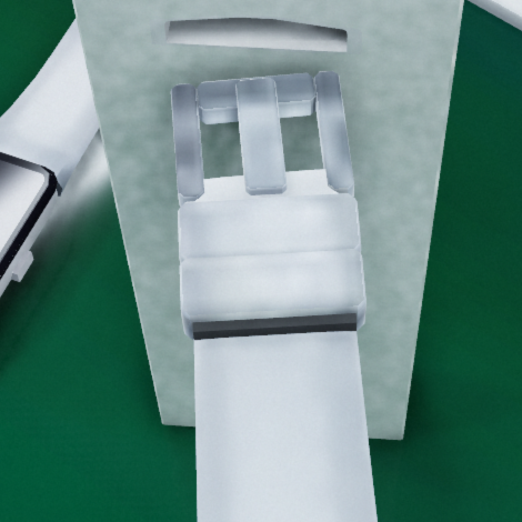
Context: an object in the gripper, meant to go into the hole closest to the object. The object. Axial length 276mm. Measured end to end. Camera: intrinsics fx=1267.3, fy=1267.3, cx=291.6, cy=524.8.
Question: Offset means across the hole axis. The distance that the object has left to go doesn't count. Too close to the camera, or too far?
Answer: Too far.

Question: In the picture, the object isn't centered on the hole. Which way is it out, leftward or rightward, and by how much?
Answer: Rightward, 0.8 mm

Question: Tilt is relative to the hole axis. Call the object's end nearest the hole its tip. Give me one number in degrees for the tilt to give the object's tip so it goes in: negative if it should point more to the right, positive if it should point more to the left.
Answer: -7.4°

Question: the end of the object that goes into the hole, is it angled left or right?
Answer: left

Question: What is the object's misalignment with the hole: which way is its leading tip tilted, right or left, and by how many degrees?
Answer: Left, 7.4 degrees
